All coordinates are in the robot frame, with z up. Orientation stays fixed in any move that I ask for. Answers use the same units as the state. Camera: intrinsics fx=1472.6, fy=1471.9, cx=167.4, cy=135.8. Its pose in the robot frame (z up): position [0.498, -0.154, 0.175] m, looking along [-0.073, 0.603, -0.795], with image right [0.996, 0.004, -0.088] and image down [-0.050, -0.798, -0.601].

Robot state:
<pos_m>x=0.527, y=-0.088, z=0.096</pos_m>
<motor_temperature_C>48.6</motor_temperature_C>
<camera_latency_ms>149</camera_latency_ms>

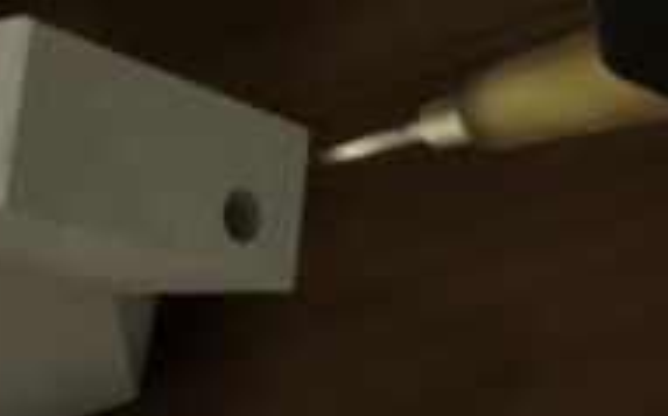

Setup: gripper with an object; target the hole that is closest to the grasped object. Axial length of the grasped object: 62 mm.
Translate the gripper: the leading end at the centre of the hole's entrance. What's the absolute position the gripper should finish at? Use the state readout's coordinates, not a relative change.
x=0.520, y=-0.085, z=0.083
